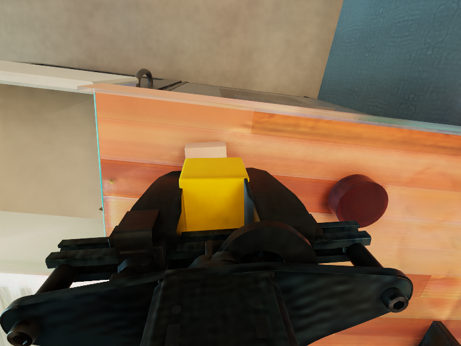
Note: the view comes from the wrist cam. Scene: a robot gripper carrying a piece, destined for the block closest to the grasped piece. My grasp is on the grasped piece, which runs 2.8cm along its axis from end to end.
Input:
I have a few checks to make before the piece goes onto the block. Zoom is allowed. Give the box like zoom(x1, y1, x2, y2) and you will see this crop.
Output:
zoom(130, 60, 290, 220)
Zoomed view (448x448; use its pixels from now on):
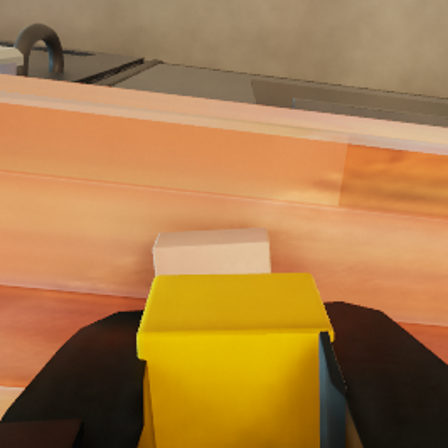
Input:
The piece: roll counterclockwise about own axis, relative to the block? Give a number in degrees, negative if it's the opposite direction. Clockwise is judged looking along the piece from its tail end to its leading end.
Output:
-3
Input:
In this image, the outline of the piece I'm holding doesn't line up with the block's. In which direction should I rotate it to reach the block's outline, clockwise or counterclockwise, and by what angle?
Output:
Counterclockwise, 3°.
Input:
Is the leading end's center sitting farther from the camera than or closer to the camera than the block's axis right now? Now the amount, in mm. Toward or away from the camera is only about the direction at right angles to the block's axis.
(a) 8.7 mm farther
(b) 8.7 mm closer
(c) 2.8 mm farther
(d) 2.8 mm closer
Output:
b
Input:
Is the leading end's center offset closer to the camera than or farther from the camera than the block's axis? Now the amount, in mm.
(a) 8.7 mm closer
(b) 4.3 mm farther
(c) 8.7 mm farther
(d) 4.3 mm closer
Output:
a
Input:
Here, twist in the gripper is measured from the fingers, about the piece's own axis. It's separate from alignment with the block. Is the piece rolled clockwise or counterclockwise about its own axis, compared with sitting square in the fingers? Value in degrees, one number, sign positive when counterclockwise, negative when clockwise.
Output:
-2
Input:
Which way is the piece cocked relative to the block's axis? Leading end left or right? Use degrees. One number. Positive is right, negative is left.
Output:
-1
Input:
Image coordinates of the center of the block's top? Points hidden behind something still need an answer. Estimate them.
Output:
[215, 299]
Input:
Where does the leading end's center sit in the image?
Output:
[235, 344]
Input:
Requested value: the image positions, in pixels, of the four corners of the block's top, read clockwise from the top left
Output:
[151, 247], [270, 241], [275, 348], [163, 355]
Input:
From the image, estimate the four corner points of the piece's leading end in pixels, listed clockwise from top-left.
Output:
[153, 273], [312, 271], [309, 409], [162, 414]
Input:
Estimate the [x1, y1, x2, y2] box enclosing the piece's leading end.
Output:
[153, 271, 312, 414]
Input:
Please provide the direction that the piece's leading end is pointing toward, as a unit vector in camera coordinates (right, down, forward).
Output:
[-0.07, -0.36, 0.93]
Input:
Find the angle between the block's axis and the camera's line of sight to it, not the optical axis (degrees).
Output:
21°
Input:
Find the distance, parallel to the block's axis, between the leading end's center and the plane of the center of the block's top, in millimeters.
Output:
45.4 mm
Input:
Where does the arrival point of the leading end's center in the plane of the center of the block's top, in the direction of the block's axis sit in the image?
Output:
[235, 267]
